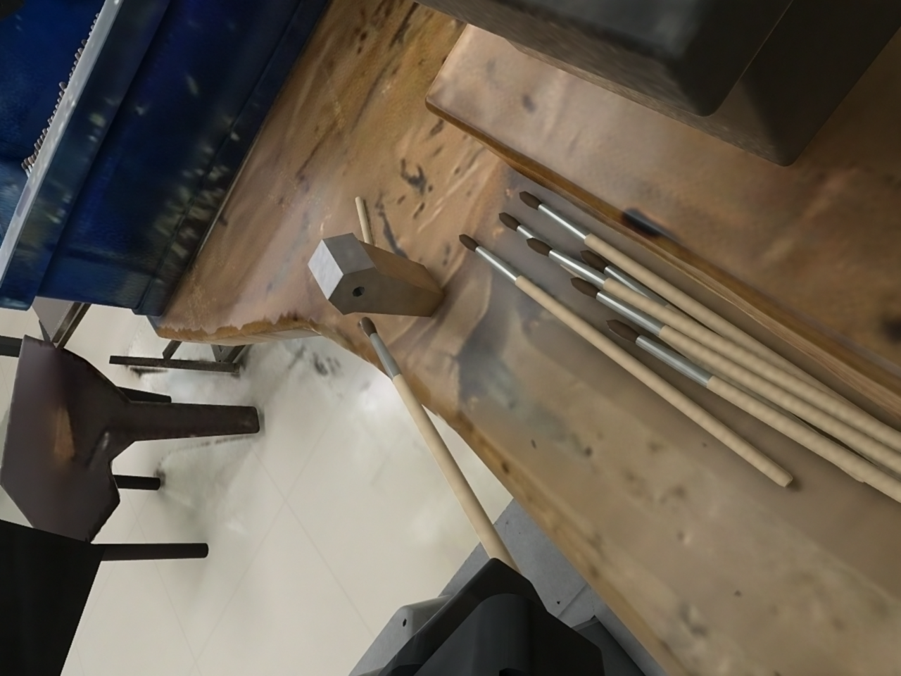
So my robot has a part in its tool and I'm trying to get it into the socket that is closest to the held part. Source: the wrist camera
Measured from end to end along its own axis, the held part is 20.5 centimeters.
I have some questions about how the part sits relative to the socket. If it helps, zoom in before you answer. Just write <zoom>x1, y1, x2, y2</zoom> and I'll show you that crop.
<zoom>300, 270, 400, 370</zoom>
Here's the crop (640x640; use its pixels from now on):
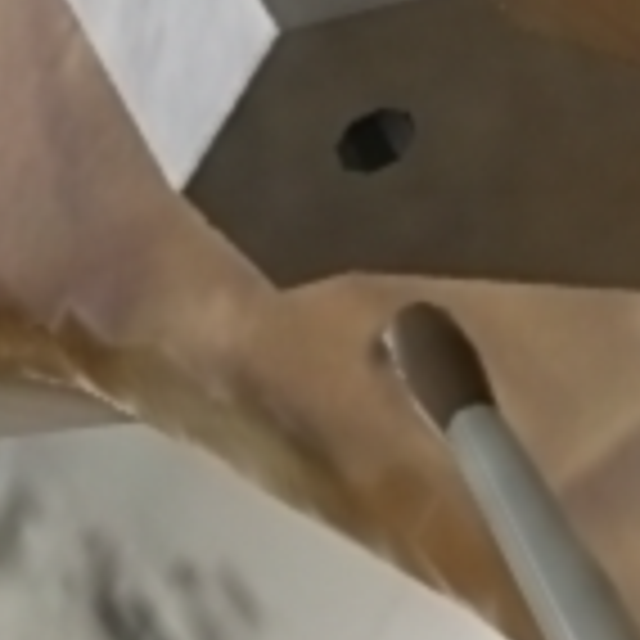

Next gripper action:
Swing the part's back end 15° away from the camera, pivoting on its leading end. Move the part 4.7 mm right. Then slide it straight in.

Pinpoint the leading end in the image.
x=404, y=306

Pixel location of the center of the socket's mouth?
x=376, y=140

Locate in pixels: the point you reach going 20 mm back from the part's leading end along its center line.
x=483, y=442

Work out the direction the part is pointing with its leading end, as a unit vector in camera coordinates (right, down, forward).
[-0.40, -0.53, 0.75]

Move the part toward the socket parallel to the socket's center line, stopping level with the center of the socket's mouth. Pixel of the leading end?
x=325, y=172

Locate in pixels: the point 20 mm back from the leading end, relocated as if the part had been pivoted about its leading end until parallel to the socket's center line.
x=511, y=486
